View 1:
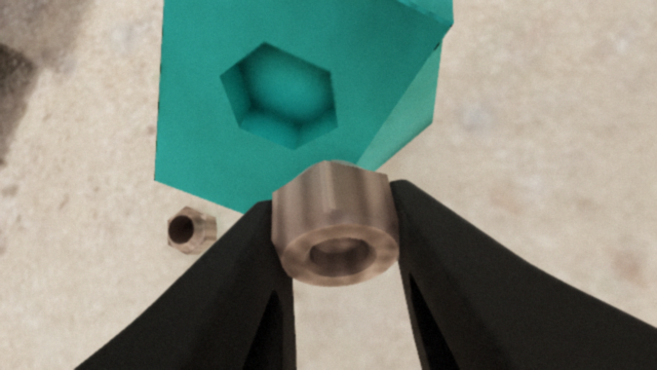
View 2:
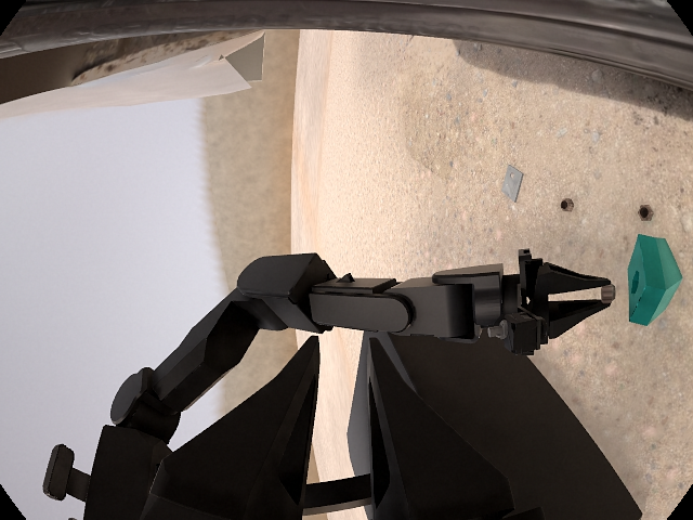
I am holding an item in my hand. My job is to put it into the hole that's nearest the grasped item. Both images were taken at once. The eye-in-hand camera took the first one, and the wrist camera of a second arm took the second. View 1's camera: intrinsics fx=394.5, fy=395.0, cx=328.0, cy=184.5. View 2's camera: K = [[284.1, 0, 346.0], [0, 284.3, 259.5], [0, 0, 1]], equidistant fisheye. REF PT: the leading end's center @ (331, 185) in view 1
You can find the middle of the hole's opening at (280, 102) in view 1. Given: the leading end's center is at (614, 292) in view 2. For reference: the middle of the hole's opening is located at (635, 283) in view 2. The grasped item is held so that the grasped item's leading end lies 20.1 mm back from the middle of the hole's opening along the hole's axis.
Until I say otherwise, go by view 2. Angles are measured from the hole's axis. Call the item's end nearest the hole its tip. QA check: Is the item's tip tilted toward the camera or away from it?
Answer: The tip is tilted 4.9° toward the camera.
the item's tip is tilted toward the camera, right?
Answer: yes
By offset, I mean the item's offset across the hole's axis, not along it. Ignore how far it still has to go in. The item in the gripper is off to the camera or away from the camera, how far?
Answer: Away from the camera, 6.7 mm.
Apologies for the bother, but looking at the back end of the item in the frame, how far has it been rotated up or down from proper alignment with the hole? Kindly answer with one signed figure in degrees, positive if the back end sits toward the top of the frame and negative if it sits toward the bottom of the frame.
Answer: -14.3°
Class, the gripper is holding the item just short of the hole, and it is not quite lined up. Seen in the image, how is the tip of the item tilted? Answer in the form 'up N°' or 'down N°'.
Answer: up 14.3°
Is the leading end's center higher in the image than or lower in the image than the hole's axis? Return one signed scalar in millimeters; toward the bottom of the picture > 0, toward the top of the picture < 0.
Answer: 13.4
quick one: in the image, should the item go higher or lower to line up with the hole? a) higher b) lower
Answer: a
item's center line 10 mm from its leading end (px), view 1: (336, 230)
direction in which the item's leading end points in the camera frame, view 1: [-0.08, -0.74, 0.66]
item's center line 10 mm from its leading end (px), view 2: (606, 292)
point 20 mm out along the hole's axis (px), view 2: (618, 279)
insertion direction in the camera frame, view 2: [0.72, 0.18, -0.67]
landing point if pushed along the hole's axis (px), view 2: (631, 296)
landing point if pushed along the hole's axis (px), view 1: (348, 116)
